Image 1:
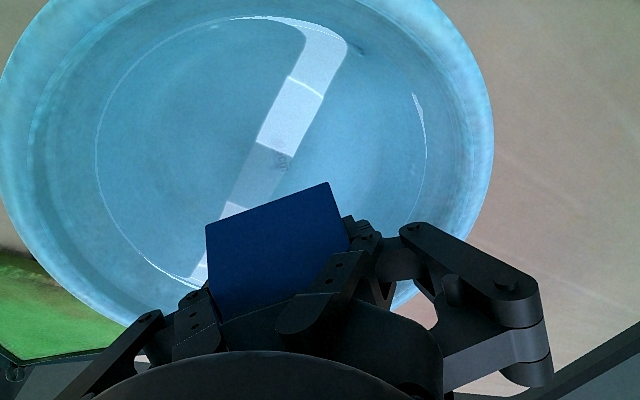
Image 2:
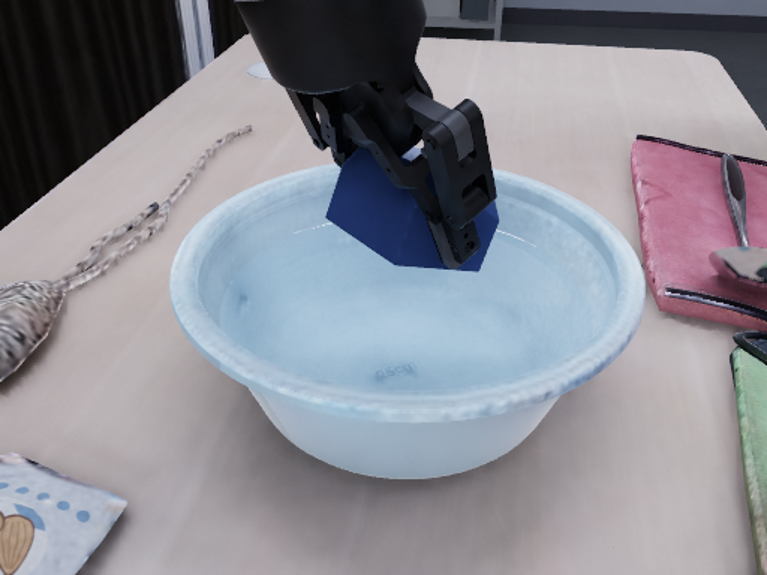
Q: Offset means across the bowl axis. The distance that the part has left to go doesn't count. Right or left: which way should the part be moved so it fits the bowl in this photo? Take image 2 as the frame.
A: right
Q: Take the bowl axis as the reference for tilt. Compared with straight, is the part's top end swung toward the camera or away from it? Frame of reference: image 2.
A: The top end is swung away from the camera.
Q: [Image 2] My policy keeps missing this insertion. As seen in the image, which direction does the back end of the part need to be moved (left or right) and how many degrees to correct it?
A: Left, 18 degrees
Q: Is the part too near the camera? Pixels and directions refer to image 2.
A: No
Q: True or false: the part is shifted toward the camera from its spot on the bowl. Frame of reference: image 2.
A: False
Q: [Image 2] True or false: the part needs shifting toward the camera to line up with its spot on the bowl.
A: True
